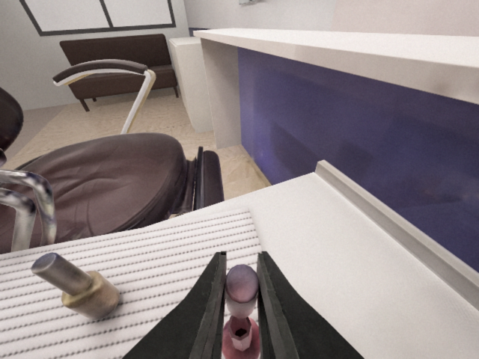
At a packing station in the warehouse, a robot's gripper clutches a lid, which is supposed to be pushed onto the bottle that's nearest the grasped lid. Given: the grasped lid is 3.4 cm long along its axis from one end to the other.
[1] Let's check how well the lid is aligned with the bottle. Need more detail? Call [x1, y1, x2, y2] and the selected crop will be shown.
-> [150, 219, 290, 359]
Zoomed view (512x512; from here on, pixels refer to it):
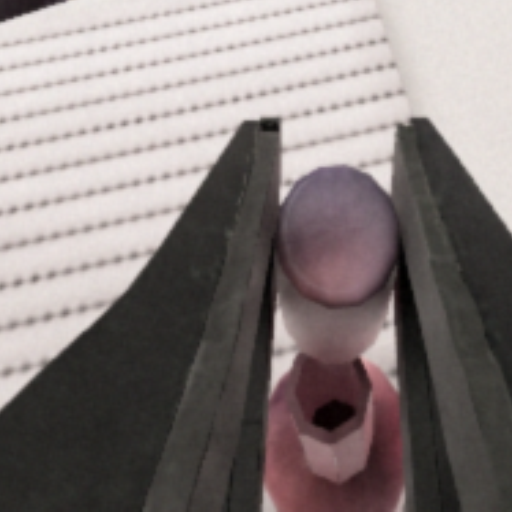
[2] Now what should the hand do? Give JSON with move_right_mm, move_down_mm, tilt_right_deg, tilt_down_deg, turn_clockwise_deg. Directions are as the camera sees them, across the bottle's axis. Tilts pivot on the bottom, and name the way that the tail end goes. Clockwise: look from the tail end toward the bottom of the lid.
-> {"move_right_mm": -1.1, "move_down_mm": 9.8, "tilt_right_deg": -3, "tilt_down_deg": -6, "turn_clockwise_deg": 0}
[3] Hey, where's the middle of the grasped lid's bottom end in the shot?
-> [333, 296]
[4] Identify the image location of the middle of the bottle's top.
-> [328, 388]
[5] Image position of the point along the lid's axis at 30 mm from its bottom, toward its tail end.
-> [337, 238]
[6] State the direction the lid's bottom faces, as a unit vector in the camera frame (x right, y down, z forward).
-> [-0.01, 0.69, 0.73]
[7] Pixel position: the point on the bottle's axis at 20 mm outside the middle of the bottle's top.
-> [320, 346]
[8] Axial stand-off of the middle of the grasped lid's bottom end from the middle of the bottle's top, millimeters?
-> Hard to tell when looking along the axis: about 2 to 15 mm. A look from the side would help.
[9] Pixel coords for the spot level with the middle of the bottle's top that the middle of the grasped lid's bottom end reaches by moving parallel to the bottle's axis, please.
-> [335, 308]
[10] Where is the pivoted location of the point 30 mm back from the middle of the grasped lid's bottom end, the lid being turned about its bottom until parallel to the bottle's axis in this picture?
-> [322, 208]
